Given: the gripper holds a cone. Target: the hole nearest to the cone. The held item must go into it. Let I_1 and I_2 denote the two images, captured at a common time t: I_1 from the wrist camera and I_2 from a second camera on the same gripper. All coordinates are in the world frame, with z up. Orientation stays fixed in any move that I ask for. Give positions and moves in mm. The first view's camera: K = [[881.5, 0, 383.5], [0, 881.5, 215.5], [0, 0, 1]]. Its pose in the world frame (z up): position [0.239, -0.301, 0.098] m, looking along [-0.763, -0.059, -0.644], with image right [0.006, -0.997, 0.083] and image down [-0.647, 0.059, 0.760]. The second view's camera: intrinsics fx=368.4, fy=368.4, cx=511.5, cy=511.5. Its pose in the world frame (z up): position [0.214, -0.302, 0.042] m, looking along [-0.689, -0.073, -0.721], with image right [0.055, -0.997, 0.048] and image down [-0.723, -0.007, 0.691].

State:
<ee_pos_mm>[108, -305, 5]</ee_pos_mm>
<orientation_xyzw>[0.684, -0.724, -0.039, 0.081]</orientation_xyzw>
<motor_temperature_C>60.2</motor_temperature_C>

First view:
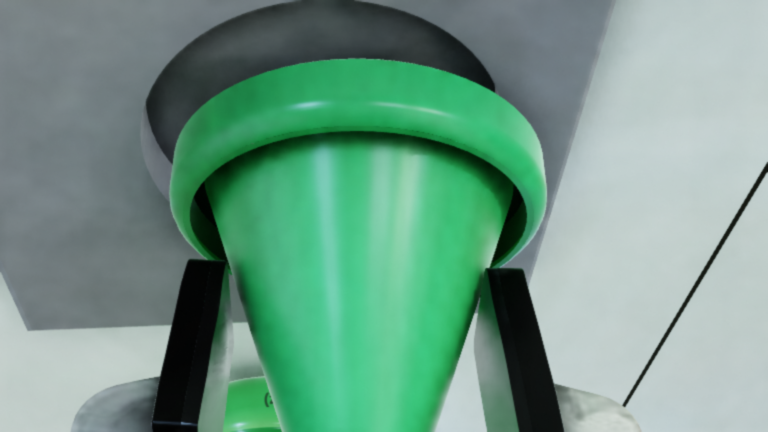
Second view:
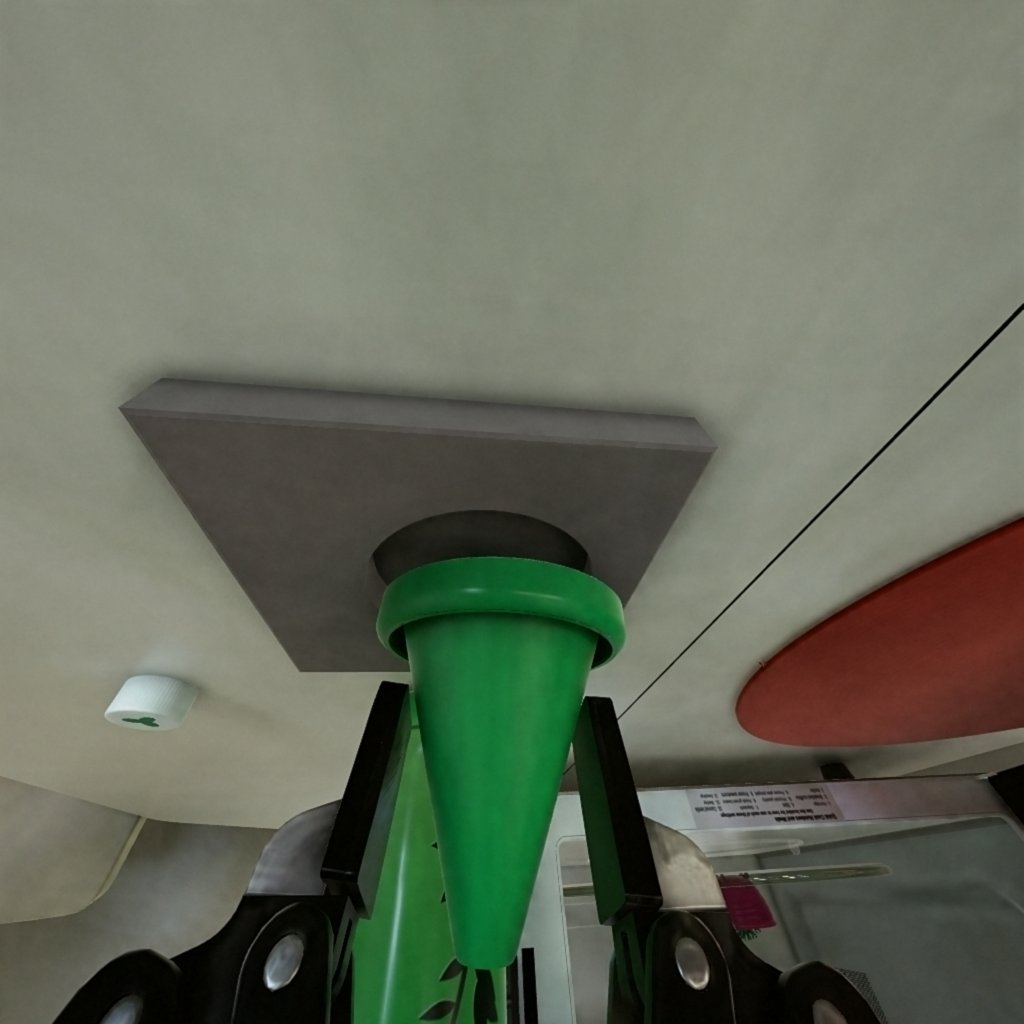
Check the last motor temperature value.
60.2 C
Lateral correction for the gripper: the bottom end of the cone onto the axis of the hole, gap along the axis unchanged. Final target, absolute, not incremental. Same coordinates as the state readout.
[108, -299, 5]
